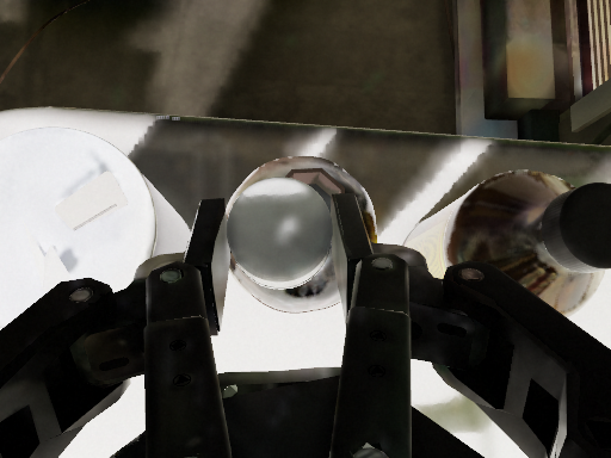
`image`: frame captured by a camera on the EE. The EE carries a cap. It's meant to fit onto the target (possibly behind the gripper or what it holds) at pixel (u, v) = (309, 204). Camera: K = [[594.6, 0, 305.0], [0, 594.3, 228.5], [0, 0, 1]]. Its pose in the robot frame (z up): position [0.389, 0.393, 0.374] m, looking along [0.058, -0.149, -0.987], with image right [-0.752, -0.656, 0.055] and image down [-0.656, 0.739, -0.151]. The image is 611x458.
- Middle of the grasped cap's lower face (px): [281, 239]
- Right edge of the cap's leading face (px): [331, 239]
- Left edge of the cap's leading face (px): [230, 238]
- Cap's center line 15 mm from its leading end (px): [280, 231]
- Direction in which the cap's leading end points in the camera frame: [-0.04, 0.16, 0.99]
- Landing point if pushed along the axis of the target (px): [280, 242]

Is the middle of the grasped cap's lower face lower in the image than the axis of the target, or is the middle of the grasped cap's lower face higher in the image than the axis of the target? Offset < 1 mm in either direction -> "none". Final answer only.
Lower

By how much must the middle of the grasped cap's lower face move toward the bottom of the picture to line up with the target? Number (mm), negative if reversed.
-12.4

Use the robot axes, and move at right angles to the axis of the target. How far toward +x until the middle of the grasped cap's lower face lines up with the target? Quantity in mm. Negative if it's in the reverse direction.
+1.3

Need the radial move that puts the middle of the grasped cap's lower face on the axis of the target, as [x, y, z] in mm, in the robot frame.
[1.3, -15.3, 0.0]

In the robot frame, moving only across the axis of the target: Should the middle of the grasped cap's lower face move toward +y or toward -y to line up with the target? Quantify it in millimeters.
15.3 mm -y

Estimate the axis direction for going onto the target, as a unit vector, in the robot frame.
[0.00, 0.00, -1.00]
